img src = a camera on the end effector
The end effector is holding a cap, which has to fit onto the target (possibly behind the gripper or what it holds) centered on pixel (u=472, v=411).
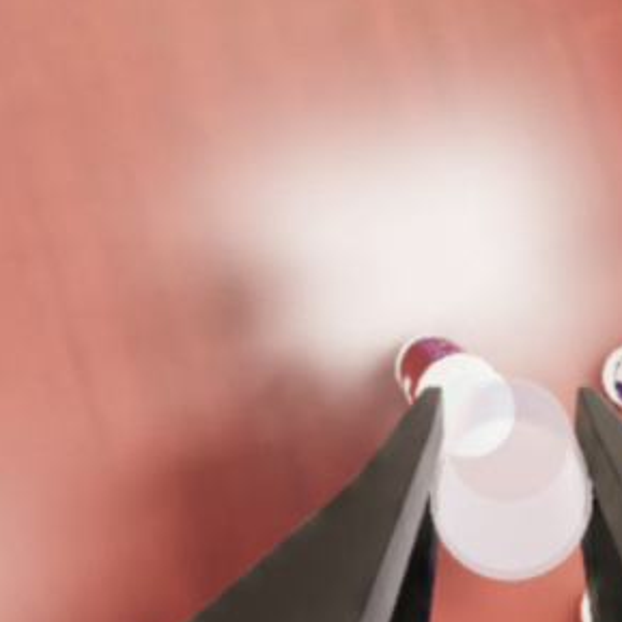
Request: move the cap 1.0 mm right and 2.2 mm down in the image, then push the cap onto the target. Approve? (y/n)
No. Swing the cap's tail end 13° right and 6° up in the image, pivoting on its leading end. Then make that move, and guide it straight on.
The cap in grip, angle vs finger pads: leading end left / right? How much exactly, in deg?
0°
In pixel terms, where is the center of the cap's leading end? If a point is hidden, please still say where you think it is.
[508, 442]
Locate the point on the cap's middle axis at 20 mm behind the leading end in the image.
[511, 486]
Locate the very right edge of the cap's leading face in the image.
[573, 443]
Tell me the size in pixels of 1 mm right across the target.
3.9
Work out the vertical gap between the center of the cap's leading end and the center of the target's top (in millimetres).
41.1 mm
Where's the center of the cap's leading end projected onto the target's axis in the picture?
[513, 453]
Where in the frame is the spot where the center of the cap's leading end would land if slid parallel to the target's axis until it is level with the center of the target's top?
[468, 402]
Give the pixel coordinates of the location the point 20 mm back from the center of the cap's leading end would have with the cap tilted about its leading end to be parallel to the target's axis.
[538, 472]
